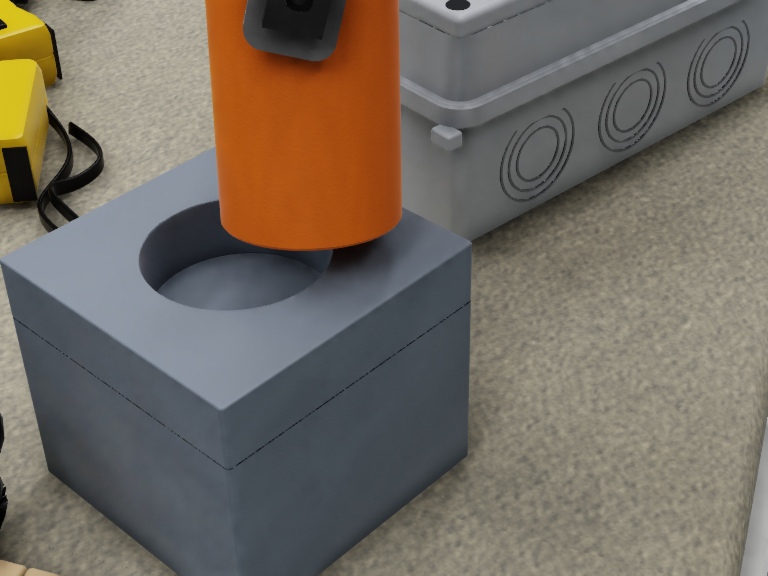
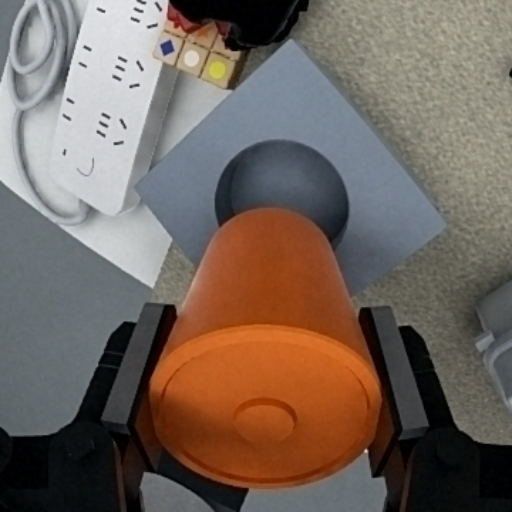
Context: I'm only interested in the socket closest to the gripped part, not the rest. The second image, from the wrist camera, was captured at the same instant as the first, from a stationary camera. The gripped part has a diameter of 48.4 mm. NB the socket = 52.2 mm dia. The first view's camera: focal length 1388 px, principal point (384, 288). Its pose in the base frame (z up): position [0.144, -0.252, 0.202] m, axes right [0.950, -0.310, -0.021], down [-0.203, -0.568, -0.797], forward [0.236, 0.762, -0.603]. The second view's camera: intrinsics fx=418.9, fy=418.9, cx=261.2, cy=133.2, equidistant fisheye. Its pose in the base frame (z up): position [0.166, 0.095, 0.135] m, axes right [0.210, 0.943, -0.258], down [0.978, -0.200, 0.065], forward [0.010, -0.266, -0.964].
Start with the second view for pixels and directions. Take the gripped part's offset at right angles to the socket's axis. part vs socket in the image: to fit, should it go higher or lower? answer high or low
high

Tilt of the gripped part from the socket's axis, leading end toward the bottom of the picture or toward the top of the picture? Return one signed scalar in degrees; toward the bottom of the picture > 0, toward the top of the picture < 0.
-1

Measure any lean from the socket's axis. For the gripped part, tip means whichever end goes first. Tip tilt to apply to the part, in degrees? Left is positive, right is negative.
-13°

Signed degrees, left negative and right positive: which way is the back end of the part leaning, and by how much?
+13°

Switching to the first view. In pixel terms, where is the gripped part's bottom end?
(311, 217)

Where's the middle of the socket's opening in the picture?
(236, 250)

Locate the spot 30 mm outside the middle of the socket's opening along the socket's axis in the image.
(226, 156)

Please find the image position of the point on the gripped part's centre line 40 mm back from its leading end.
(305, 71)

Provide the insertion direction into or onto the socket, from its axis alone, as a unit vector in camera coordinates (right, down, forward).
[0.02, 0.80, 0.60]

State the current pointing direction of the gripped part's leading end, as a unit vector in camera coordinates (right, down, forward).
[0.02, 0.92, 0.40]

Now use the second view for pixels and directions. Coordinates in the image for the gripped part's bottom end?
(269, 269)

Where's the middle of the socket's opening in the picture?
(279, 208)

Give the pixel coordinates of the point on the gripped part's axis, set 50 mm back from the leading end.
(267, 343)

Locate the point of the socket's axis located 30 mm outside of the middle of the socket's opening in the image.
(258, 231)

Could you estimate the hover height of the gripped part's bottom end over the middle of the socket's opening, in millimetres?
9.9 mm

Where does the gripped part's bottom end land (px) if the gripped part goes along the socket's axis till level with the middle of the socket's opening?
(275, 259)

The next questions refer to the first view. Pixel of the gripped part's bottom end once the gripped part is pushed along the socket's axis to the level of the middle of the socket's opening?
(313, 247)
